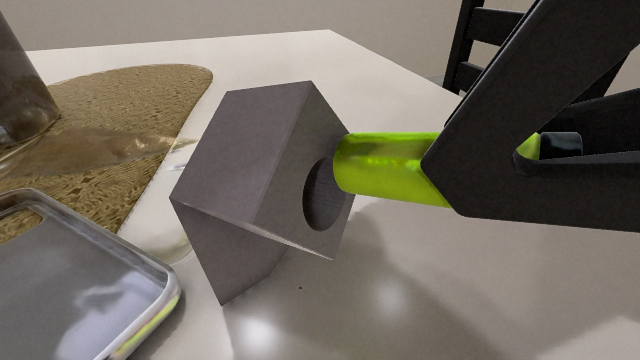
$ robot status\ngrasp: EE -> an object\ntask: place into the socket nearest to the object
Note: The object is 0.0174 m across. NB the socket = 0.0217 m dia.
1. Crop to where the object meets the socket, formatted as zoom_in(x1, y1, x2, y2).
zoom_in(230, 40, 490, 300)
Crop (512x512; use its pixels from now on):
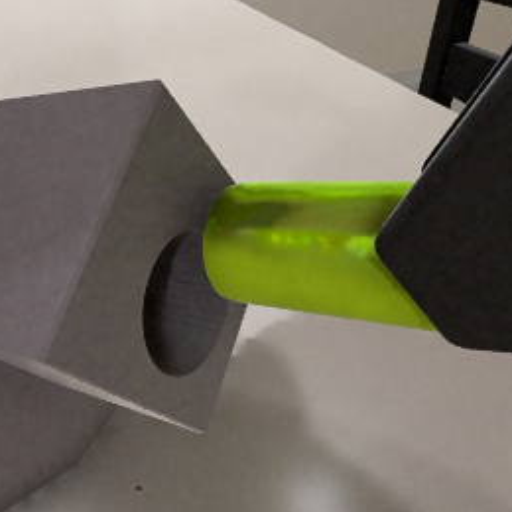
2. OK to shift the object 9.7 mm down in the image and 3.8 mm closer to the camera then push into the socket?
Yes. It's already straight, so go ahead.
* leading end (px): (230, 241)
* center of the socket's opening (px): (190, 303)
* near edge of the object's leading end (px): (199, 234)
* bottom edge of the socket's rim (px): (180, 377)
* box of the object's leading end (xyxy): [198, 183, 258, 298]
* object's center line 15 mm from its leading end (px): (329, 249)
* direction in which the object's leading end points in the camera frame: [-0.80, -0.10, 0.59]
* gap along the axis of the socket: 3.2 mm
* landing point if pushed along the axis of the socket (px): (212, 240)
